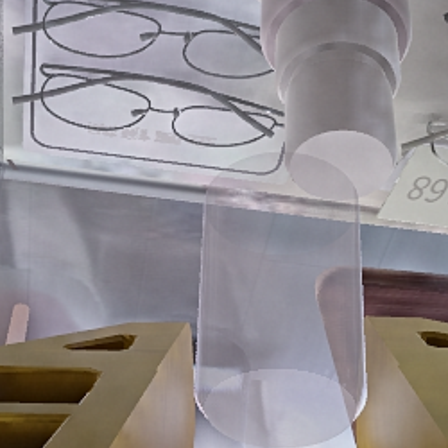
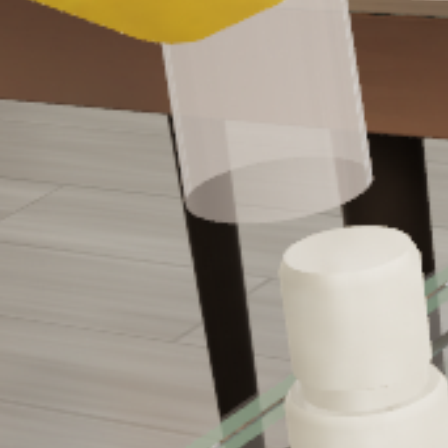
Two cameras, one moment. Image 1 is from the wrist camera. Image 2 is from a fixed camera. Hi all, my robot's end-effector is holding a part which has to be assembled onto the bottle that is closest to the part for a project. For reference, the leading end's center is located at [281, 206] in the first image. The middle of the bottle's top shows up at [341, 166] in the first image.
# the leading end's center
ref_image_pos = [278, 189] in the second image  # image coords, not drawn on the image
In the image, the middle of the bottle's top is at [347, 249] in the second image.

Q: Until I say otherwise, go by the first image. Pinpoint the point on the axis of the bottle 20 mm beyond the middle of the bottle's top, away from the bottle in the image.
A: [346, 311]

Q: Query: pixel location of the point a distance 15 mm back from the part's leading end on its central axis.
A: [280, 320]

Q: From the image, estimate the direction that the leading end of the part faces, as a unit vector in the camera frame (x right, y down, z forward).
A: [0.05, -0.76, 0.65]

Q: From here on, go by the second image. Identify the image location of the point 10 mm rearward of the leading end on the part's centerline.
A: [262, 78]

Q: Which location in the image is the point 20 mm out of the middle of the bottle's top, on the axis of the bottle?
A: [320, 34]

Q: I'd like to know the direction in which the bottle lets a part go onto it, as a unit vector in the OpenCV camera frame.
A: [0.15, 0.90, 0.42]

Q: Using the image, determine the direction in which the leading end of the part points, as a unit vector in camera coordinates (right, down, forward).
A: [0.16, 0.90, 0.41]

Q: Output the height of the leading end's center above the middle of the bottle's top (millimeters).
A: 8.2

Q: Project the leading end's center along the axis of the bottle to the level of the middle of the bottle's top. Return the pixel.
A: [290, 277]

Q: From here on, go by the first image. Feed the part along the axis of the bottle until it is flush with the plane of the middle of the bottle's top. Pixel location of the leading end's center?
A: [281, 150]

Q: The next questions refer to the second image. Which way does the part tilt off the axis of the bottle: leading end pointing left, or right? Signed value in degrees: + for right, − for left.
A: 1

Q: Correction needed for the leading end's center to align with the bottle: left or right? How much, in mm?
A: 5.3 mm right

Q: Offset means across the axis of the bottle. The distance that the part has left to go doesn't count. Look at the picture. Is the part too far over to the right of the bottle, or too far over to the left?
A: left

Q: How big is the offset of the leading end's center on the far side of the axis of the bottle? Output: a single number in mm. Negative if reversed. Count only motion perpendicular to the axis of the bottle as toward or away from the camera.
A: -4.8

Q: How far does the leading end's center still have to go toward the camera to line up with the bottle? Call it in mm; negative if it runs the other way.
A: -4.8
